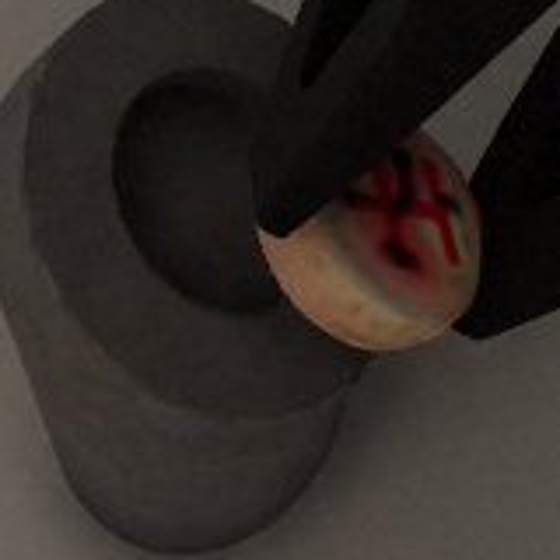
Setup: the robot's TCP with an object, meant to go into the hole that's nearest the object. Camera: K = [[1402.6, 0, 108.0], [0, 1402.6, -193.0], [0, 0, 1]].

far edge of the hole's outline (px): [311, 140]
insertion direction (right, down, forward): [-0.43, 0.51, 0.75]

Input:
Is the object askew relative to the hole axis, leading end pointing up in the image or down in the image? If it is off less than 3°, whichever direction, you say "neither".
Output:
down

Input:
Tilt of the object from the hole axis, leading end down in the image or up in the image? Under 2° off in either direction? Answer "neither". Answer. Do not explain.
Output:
down

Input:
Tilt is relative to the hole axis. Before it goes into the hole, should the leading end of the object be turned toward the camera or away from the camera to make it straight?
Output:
away
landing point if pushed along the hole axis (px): [293, 266]
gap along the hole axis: 11.5 mm
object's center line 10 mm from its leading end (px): [396, 205]

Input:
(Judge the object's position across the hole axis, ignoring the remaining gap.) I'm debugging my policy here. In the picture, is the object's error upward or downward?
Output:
Downward

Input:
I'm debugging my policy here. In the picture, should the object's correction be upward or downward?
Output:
Upward
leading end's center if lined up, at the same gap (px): [273, 155]
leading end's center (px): [345, 240]

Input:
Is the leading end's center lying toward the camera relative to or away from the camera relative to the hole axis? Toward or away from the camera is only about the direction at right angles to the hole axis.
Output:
away

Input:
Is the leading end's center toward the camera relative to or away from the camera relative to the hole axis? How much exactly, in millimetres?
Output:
away, 3.3 mm
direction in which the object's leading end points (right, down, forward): [-0.46, 0.59, 0.66]
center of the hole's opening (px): [224, 185]
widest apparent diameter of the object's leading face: 239 px
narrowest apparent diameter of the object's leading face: 163 px
